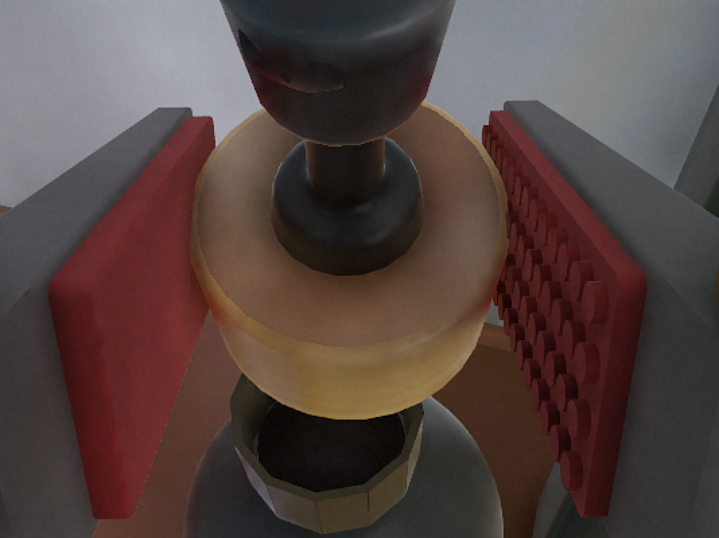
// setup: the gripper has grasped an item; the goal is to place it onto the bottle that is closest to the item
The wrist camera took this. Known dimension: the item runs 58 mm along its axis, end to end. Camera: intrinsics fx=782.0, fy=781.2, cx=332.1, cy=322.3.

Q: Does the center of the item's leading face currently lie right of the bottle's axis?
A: Yes

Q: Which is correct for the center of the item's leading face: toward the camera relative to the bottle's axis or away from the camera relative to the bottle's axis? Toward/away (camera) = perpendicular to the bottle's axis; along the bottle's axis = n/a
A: Away

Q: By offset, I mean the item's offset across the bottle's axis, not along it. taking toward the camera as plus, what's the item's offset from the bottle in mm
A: -5 mm

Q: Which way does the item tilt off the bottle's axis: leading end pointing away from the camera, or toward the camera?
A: Away
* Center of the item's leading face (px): (350, 294)
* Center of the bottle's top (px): (325, 406)
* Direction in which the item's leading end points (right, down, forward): [0.04, 0.41, 0.91]
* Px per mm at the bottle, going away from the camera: 5.6
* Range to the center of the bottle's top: 12.8 cm
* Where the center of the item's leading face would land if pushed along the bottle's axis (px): (355, 373)
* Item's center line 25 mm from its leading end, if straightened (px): (343, 174)
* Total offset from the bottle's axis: 8 mm
